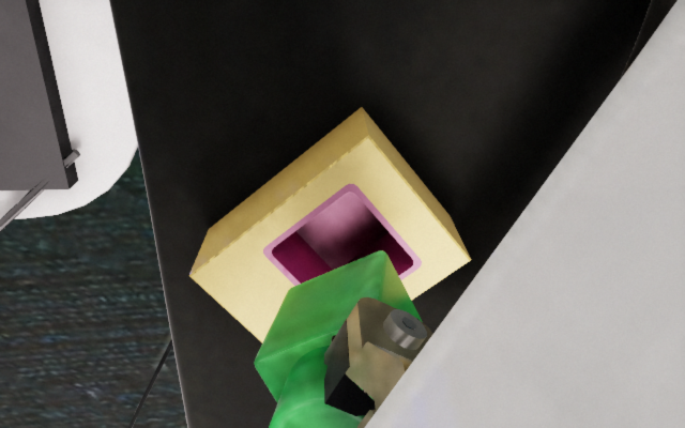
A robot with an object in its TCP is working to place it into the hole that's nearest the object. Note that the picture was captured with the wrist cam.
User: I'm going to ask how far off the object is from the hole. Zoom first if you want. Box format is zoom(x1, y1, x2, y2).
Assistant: zoom(150, 38, 540, 428)
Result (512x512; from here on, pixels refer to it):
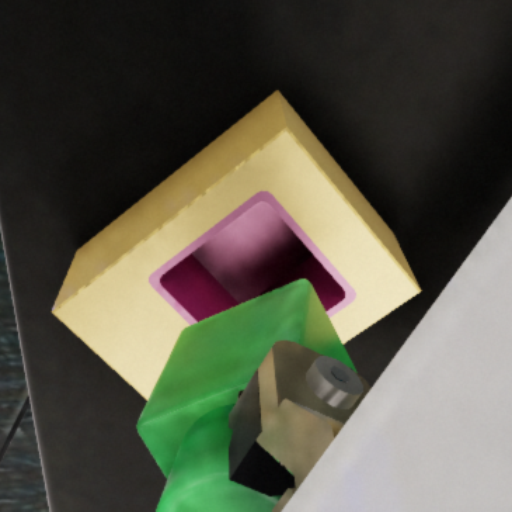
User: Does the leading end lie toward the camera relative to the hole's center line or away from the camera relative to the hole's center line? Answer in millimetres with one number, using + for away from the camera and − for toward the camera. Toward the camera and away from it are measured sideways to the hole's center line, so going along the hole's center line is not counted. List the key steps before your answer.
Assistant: Leading end at (274, 362), hole at (253, 288)
Gap along the axis ≈ 30.4 mm
Pushed straight in, it lands at (267, 293)
Its miss has a component of 6.1 px away from the camera
Scale that way ≈ 3.49 px/mm
Offset = 6.1 / 3.49 = 1.7 mm
=> 1.7
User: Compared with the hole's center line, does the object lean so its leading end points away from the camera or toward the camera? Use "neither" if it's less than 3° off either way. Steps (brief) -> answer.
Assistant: If it were straight, the object would be seen about 35° from end-on
It's seen about 30° from end-on
Its rear end leans 35 - 30 = 5° toward the camera, so its leading end points away from the camera
=> away
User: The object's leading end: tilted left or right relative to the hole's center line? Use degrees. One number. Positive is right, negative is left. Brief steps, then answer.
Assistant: Leading end at (274, 362)
30 mm back along its center line: (256, 445)
If it were straight, that would be at (284, 459)
The difference has a component of 26.3 px left
At about 5.64 px/mm, that's 26.3 / 5.64 = 4.7 mm
Its rear end leans asin(4.7 / 30) = 9° that way, so its leading end points right
=> 9
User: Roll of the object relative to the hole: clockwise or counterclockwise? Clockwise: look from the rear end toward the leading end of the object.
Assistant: clockwise
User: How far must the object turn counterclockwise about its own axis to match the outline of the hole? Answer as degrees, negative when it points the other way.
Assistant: 11
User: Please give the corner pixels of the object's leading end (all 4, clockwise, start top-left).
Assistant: (178, 328), (307, 273), (371, 396), (244, 443)
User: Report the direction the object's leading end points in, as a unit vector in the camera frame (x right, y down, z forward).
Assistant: [0.13, -0.32, 0.94]
